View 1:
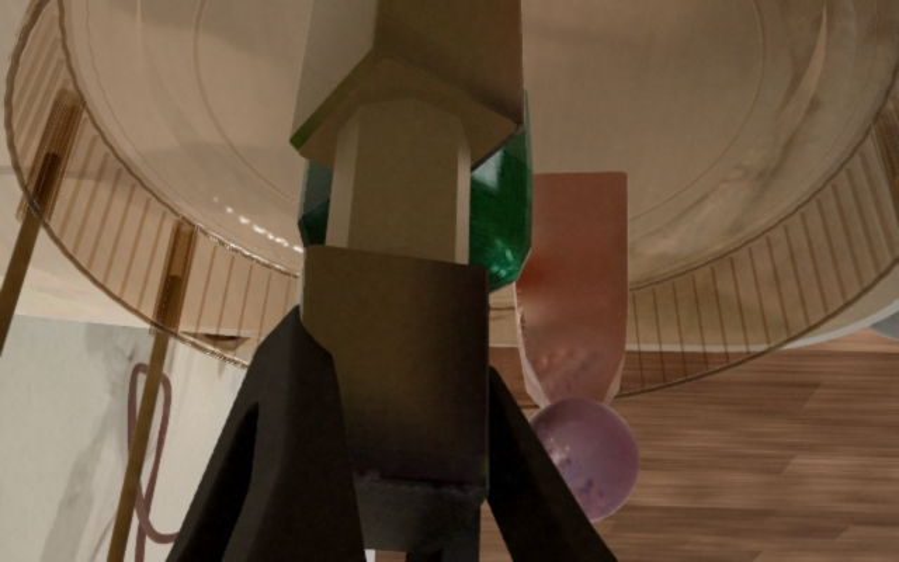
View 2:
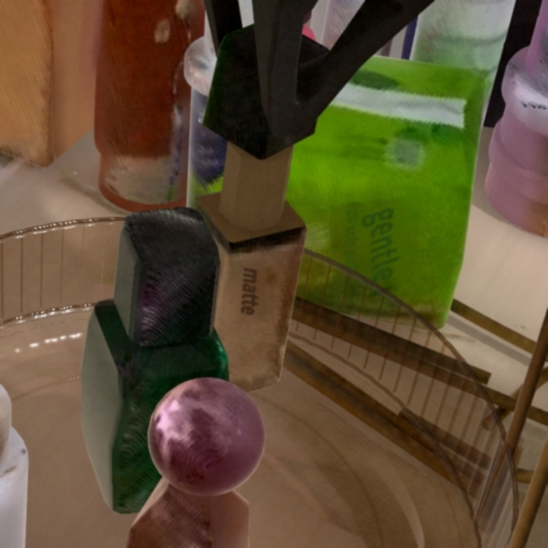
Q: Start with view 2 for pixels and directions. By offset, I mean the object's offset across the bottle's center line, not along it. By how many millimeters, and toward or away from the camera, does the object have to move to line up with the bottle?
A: 0.9 mm toward the camera.
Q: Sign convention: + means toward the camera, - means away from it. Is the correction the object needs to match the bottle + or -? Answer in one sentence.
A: The correction is +.
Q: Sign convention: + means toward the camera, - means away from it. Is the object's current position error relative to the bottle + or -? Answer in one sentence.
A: The error is -.
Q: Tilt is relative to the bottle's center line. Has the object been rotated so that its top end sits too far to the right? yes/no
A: yes
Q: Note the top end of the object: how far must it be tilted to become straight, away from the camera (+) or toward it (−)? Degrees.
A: -3°
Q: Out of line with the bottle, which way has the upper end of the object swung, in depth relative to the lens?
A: Away from the lens
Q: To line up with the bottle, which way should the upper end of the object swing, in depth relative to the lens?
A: Toward the lens
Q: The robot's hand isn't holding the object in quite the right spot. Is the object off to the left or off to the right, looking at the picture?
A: It's off to the left.
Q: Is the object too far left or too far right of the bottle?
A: left
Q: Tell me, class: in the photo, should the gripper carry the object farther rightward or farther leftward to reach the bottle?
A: It should carry it farther rightward.
